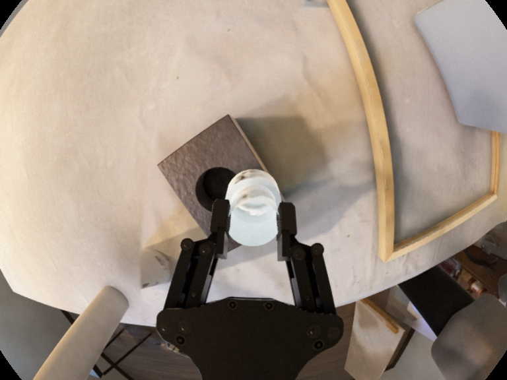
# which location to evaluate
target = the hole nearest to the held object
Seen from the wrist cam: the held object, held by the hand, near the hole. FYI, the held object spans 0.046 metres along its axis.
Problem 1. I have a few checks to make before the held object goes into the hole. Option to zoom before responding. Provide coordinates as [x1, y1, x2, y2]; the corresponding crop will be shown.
[180, 120, 360, 300]
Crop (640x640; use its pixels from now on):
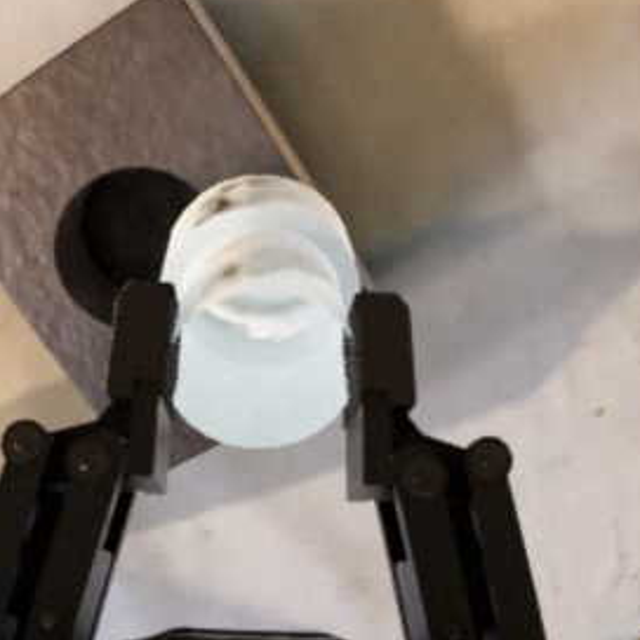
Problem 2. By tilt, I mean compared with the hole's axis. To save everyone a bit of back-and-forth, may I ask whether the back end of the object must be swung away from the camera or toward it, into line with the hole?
Toward
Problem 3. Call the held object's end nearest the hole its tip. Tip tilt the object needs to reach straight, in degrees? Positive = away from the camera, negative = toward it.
+8°
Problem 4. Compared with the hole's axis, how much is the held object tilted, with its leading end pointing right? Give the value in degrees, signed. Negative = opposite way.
-3
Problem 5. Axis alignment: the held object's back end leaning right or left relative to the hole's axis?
right
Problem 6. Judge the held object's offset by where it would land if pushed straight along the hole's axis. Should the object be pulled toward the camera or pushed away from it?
pushed
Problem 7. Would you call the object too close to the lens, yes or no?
Yes
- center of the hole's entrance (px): (136, 251)
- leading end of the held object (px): (258, 256)
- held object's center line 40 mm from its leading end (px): (258, 359)
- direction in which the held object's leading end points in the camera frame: [0.00, -0.41, 0.91]
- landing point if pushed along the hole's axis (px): (259, 243)
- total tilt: 8°
